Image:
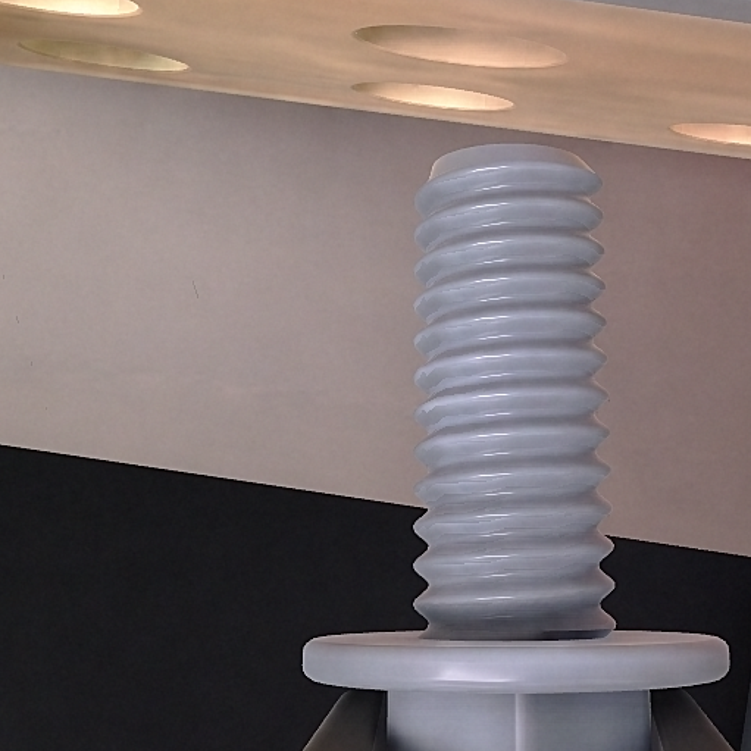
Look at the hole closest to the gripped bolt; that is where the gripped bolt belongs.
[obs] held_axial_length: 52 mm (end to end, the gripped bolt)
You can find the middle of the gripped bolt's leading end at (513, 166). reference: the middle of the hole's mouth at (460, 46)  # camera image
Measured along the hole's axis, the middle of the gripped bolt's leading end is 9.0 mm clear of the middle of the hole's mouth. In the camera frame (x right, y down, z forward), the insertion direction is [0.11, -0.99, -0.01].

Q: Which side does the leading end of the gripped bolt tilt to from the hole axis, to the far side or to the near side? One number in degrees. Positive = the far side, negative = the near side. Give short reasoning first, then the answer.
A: If it were straight, the gripped bolt would be seen about 85° from end-on
It's seen about 72° from end-on
Its back end leans 85 - 72 = 13° to the near side, so its leading end points to the far side
So: 13

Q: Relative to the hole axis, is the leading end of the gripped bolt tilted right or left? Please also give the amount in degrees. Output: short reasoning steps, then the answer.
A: Leading end at (513, 166)
30 mm back along its center line: (518, 526)
If it were straight, that would be at (473, 518)
The difference has a component of 42.6 px right
At about 12.16 px/mm, that's 42.6 / 12.16 = 3.5 mm
Its back end leans asin(3.5 / 30) = 7° that way, so its leading end points left
So: left, 7 deg

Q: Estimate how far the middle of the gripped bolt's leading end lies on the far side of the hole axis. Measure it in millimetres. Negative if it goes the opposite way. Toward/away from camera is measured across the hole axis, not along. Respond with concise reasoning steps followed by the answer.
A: Leading end at (513, 166), hole at (460, 46)
Gap along the axis ≈ 9.0 mm
Pushed straight in, it lands at (525, 60)
Its miss has a component of 6.5 px to the far side
Scale that way ≈ 2.0 px/mm
Offset = 6.5 / 2.0 = 3.2 mm
So: 3.2

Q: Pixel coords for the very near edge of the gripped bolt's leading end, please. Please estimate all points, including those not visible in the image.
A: (516, 138)

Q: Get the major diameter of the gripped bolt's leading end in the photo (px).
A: 170 px

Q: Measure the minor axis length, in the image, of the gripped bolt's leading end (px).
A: 52 px

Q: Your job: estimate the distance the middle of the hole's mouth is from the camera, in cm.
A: 11.1 cm

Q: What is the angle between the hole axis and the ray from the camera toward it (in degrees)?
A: 80 deg

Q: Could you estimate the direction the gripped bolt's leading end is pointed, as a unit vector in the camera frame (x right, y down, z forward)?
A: [-0.01, -0.98, 0.21]

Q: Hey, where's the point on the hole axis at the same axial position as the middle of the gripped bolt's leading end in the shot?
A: (447, 155)
